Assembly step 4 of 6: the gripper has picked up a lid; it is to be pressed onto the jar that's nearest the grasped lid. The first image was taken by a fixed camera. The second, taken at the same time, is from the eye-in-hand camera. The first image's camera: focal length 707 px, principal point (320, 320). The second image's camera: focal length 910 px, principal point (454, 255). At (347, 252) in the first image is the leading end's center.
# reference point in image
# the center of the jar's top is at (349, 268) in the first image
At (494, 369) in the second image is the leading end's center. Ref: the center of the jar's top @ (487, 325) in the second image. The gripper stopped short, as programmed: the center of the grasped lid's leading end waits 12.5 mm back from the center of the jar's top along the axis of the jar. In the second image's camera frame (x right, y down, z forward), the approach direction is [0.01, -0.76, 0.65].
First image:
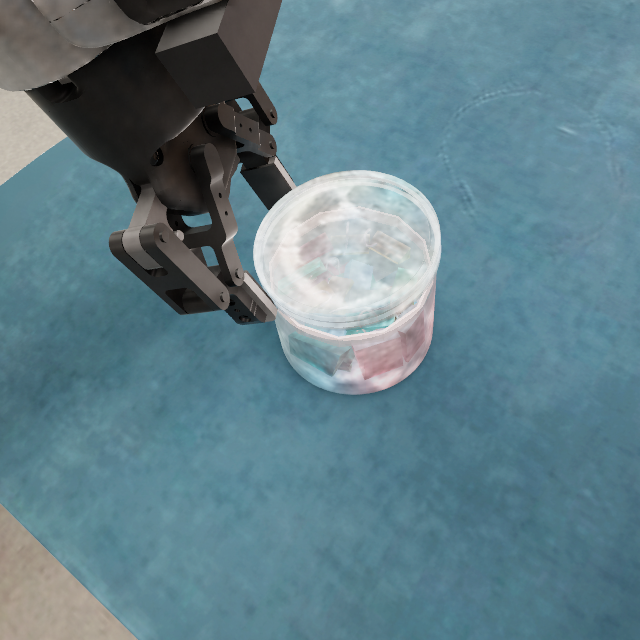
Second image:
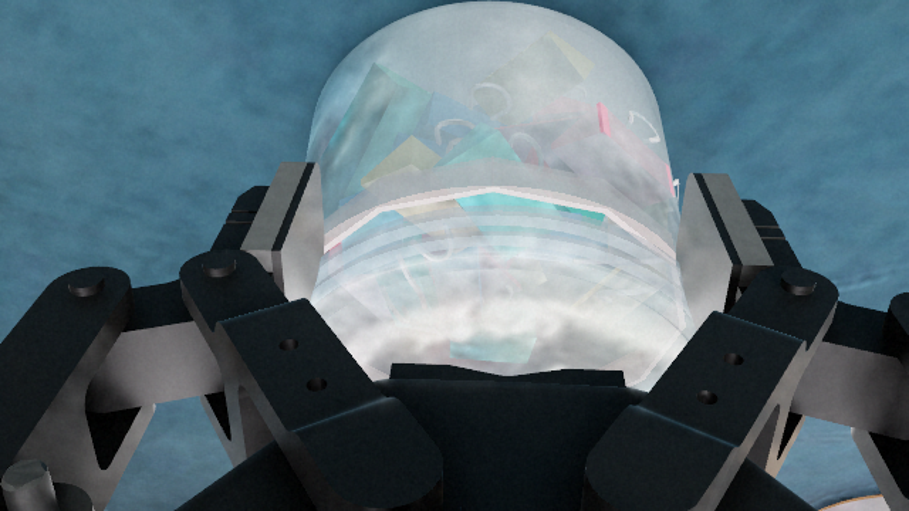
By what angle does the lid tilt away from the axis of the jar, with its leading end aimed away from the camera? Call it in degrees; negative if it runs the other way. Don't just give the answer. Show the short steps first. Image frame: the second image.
Leading end at (494, 369)
10 mm back along its center line: (494, 405)
If it were straight, that would be at (495, 407)
The difference has a component of 1.8 px towards the camera
At about 2.34 px/mm, that's 1.8 / 2.34 = 0.8 mm
Its back end leans asin(0.8 / 10) = 5° that way, so its leading end points away from the camera
Answer: 5
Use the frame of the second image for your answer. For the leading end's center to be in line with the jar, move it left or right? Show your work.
Leading end at (494, 369), jar at (487, 325)
Gap along the axis ≈ 12.5 mm
Pushed straight on, it lands at (493, 324)
Its miss has a component of 6.0 px right
Scale that way ≈ 4.21 px/mm
Offset = 6.0 / 4.21 = 1.4 mm
Answer: Left
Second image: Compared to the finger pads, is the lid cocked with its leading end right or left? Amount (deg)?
Hard to tell from this view: probably between 40° left and 33° right. A closer look or another angle would help.
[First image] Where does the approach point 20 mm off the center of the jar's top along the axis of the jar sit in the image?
(347, 246)
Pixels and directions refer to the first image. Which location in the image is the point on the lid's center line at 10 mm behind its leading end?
(345, 241)
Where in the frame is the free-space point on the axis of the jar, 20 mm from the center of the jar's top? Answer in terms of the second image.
(488, 398)
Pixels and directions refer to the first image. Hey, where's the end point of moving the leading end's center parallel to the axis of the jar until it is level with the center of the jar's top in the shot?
(349, 266)
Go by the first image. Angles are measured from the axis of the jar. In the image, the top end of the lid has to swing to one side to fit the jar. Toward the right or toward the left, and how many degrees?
Toward the right, 4°
